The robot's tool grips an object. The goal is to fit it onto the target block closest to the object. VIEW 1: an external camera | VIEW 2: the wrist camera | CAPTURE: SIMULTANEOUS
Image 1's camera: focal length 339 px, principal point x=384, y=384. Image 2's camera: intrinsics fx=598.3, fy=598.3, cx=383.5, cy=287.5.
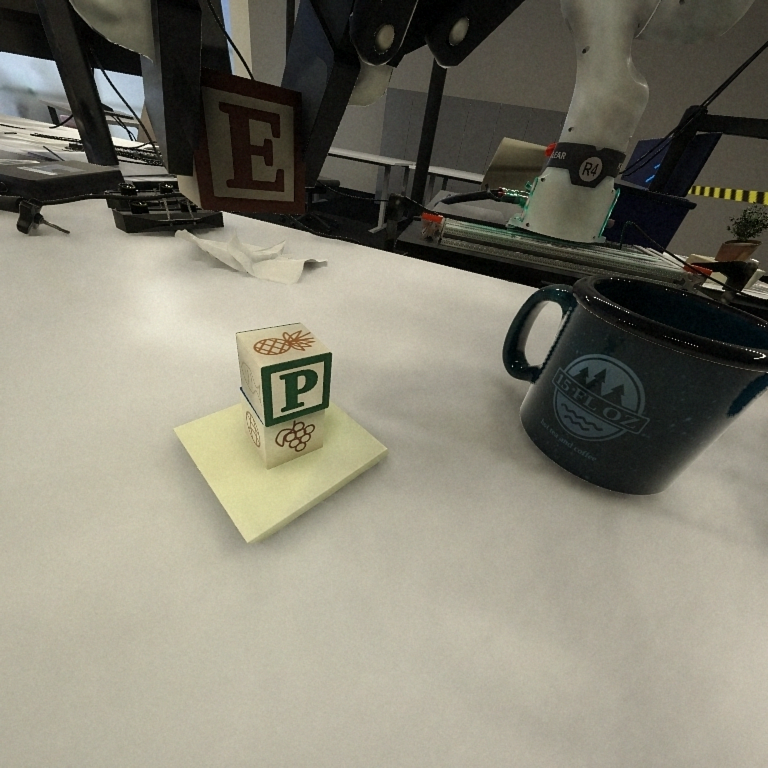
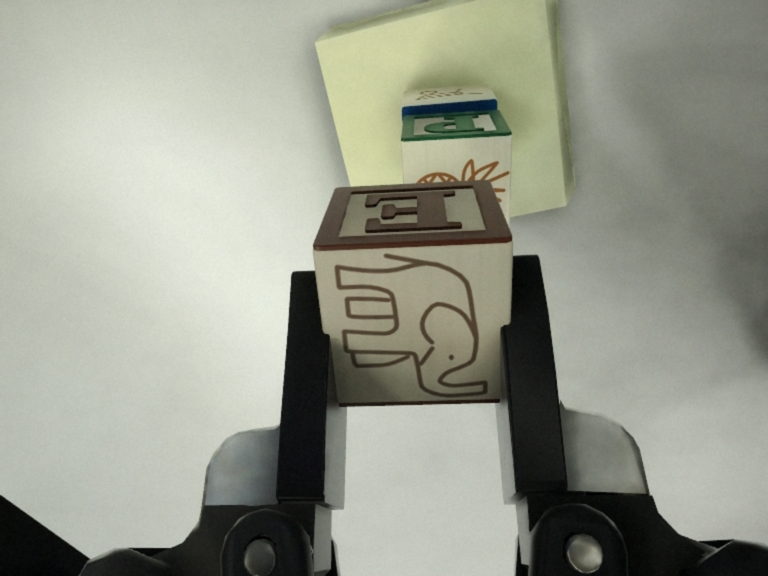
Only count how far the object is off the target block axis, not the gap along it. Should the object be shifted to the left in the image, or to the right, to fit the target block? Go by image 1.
It should be shifted to the right.

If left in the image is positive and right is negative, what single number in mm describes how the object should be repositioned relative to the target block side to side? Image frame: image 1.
-11.6 mm
